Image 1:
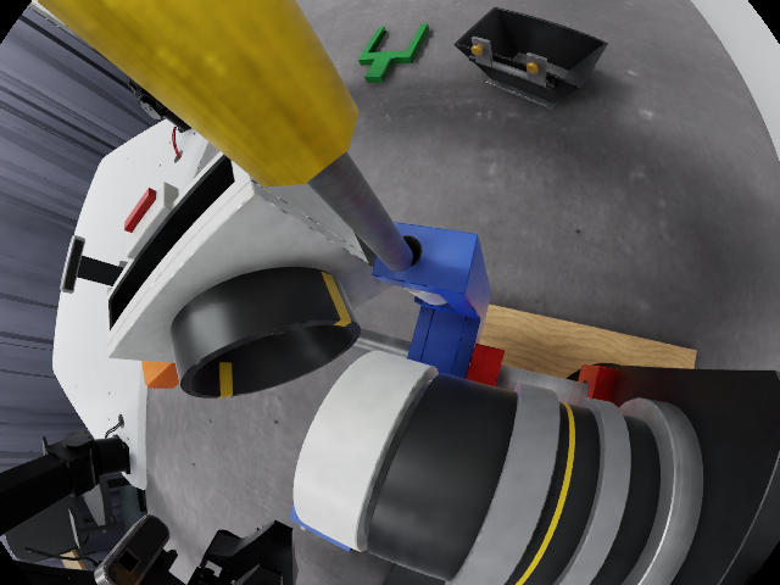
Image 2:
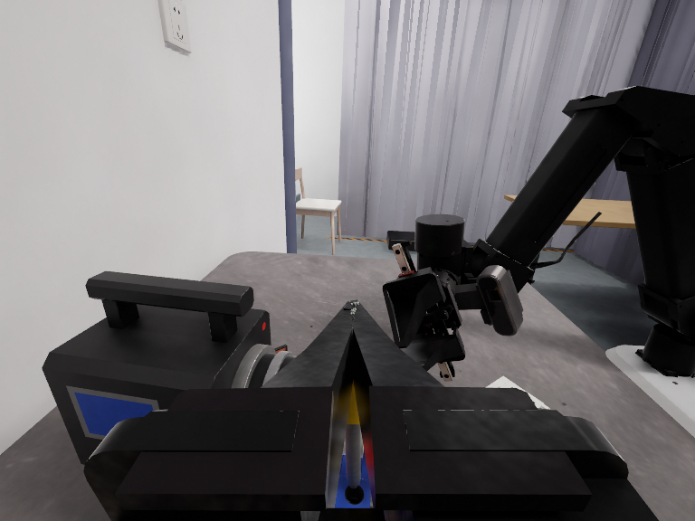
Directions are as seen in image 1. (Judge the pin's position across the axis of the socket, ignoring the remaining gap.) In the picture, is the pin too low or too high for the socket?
It's too low in the picture.
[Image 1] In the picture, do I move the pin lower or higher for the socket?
Move it higher in the picture.
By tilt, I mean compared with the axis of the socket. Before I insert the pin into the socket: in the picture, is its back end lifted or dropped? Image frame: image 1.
Lifted
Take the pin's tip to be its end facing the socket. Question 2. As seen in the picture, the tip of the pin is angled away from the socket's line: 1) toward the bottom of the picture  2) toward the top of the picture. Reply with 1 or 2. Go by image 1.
1
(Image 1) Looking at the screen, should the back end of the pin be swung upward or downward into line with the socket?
downward
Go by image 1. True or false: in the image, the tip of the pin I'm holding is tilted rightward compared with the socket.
False
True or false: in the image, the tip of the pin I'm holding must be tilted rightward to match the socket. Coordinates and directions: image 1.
True
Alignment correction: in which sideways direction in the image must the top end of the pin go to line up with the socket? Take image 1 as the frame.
Left
